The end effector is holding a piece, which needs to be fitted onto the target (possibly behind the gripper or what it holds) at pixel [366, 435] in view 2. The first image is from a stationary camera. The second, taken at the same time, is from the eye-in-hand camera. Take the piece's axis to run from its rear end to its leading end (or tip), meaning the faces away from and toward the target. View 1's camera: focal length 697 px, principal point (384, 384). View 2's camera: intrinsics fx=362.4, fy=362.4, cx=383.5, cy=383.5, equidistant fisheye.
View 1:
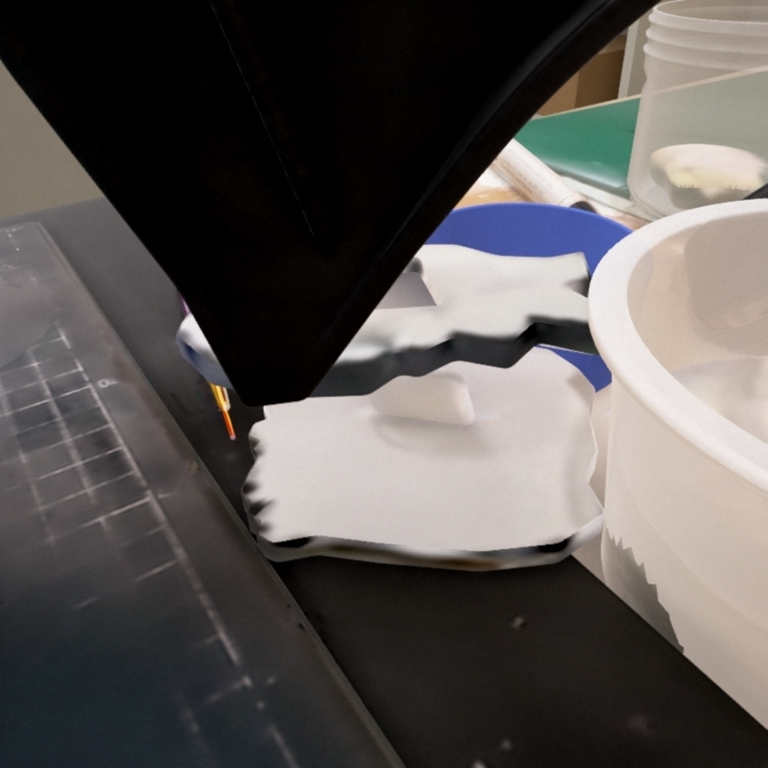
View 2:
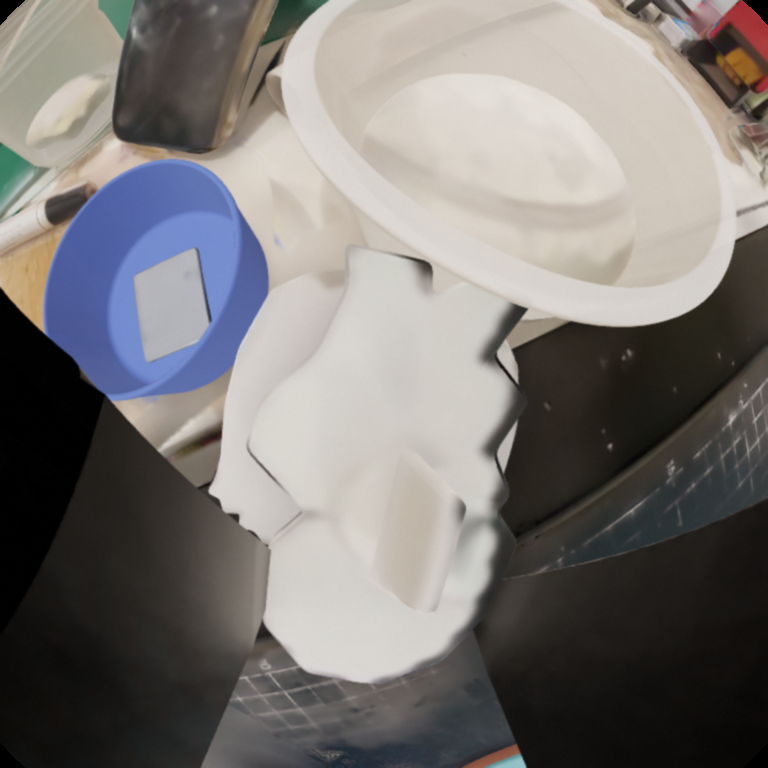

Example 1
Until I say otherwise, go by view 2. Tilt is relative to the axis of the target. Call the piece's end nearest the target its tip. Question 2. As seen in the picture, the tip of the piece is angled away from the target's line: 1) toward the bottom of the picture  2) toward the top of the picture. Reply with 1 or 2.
2
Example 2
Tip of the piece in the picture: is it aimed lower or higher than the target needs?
higher
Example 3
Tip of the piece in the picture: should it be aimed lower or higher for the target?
lower
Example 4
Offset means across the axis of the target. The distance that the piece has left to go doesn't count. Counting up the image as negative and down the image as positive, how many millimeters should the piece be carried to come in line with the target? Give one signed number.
-8.6 mm
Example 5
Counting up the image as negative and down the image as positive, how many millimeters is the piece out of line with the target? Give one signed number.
+8.6 mm
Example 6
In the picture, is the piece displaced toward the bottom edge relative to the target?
Yes
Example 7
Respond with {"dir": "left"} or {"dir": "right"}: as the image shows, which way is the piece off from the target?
{"dir": "right"}
